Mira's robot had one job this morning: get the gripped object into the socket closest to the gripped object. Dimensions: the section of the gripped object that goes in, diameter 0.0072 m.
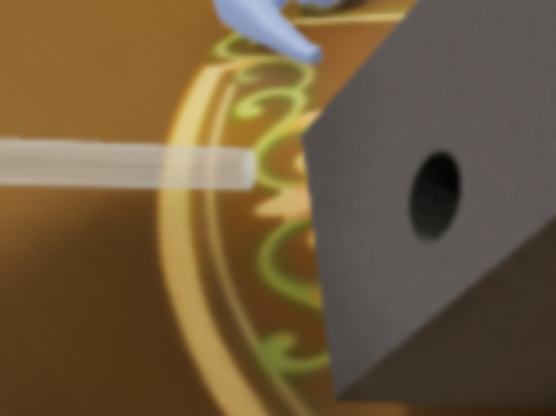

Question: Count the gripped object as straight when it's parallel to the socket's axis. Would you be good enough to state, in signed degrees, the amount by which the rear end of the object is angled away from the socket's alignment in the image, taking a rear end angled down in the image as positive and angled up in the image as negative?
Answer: +8°
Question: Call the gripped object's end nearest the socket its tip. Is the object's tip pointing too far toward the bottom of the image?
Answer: No
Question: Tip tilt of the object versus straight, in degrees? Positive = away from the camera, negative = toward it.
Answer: -3°
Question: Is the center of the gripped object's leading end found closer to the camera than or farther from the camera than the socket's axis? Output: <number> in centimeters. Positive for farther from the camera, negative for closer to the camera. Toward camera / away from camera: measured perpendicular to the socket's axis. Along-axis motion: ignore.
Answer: -0.33
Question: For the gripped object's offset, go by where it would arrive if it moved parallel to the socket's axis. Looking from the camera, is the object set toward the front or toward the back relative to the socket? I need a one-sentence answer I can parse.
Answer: It is set toward the front.
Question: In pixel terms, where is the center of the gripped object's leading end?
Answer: [249, 169]
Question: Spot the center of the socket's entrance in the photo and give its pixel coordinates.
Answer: [434, 195]
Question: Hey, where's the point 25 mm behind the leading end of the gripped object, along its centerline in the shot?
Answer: [7, 161]
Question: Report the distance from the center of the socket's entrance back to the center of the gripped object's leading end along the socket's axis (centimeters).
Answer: 2.77 cm
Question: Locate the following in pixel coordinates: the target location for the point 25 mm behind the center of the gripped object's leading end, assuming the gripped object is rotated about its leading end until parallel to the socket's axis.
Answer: [15, 127]
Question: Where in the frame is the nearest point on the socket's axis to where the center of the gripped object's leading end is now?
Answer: [239, 159]
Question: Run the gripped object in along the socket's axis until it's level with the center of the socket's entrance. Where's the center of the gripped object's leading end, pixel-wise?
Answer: [446, 205]
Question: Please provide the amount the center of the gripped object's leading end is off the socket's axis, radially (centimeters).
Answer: 0.35 cm
